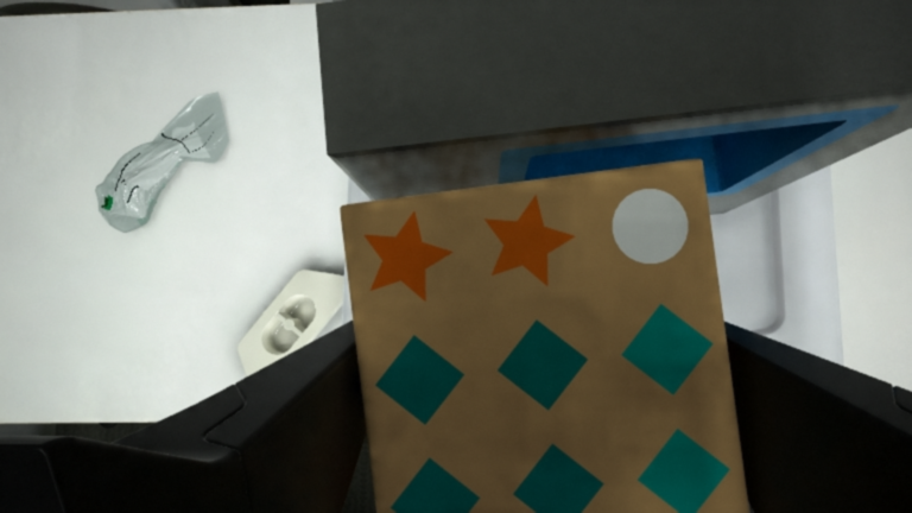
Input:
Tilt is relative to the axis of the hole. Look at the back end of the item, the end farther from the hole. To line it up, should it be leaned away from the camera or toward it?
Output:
Toward it
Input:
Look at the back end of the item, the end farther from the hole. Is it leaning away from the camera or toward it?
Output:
Away
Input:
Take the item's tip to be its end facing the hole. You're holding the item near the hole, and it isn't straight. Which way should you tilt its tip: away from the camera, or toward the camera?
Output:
away
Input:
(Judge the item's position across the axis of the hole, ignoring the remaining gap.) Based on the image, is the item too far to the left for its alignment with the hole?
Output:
Yes
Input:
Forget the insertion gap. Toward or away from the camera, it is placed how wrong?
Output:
Too much toward the camera
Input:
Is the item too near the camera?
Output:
Yes
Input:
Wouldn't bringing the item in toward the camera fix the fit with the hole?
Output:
No
